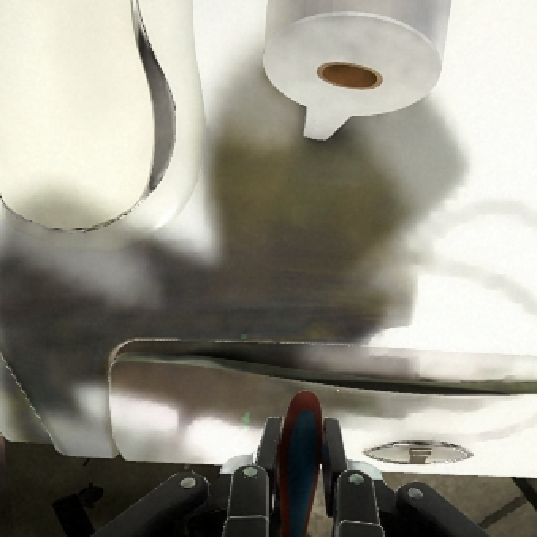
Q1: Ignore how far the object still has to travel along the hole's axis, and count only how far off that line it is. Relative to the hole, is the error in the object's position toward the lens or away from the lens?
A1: Toward the lens

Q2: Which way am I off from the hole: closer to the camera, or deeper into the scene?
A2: Closer to the camera.

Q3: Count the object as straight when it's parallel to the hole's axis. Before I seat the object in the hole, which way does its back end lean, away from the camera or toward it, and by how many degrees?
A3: Toward the camera, by 15 degrees.

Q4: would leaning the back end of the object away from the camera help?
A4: yes

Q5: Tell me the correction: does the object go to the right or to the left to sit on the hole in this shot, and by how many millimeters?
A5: To the right, 4.1 millimeters

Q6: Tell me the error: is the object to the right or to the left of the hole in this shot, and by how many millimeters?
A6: To the left, 4.1 millimeters

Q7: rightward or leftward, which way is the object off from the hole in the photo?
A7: leftward
